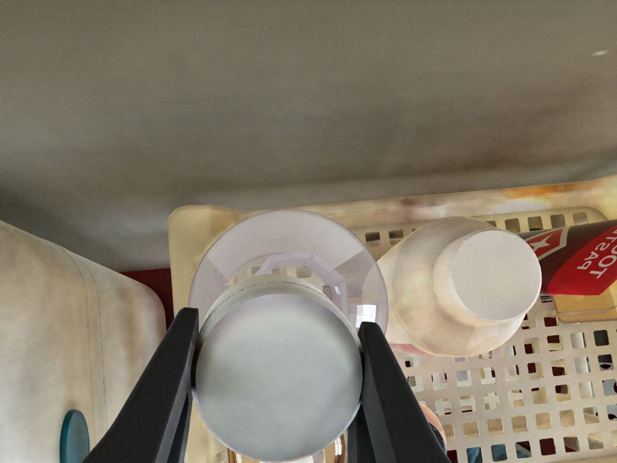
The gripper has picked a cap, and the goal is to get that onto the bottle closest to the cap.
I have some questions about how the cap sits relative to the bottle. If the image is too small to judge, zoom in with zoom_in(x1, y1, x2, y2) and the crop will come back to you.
zoom_in(90, 123, 430, 463)
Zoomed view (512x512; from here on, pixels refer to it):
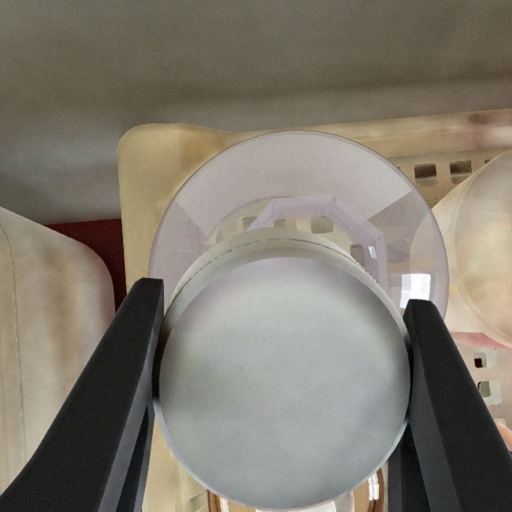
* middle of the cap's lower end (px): [275, 339]
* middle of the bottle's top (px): [311, 272]
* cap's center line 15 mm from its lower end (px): [280, 361]
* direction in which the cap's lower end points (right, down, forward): [-0.10, 0.00, 1.00]
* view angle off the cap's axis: 11°
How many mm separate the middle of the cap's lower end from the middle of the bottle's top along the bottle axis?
Unclear from nearly end-on: roughly 15 to 32 mm. A side view would settle it.
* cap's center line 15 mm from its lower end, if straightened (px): [276, 341]
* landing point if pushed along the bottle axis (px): [274, 337]
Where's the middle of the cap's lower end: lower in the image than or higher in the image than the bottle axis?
lower
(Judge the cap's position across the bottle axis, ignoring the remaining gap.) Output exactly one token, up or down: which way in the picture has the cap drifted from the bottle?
down
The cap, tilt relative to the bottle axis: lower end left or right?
left
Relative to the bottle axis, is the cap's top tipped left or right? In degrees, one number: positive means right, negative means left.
2
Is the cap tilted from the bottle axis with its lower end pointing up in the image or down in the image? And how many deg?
10° up
